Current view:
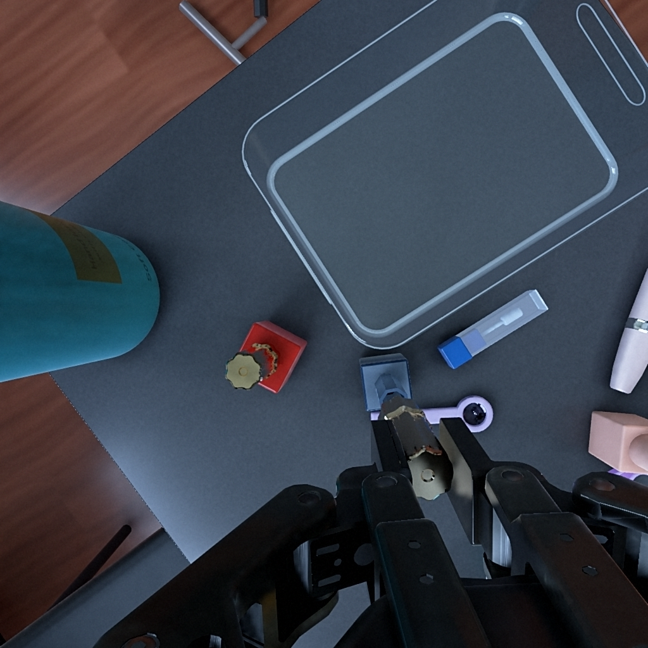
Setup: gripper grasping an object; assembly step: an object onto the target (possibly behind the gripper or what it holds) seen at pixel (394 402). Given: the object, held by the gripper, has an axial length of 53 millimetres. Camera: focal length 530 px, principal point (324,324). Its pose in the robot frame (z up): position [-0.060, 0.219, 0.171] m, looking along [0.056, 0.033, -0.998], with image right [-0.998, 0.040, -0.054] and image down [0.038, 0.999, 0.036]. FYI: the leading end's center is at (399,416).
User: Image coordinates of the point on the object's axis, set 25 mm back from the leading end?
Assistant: (410,440)

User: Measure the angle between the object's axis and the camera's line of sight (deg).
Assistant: 20

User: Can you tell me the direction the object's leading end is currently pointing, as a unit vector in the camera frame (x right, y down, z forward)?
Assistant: [-0.01, -0.15, 0.99]

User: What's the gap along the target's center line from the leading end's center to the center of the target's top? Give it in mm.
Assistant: Can't tell exactly when looking along the axis: about 16 to 41 mm. A look from the side would settle it.

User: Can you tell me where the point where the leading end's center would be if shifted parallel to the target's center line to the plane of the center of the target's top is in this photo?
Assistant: (393,402)

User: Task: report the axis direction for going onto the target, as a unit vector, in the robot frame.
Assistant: [0.00, 0.00, -1.00]

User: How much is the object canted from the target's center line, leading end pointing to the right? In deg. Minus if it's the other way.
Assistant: -4

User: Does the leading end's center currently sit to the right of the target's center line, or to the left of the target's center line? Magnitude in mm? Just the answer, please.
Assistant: 0 mm

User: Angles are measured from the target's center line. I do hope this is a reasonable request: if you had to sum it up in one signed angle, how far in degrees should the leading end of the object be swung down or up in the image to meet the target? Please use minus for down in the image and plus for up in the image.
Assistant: -6°

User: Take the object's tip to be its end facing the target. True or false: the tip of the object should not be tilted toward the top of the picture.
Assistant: True

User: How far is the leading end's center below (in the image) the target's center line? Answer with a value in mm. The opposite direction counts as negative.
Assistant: 0

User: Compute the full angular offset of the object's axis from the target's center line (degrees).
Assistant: 8
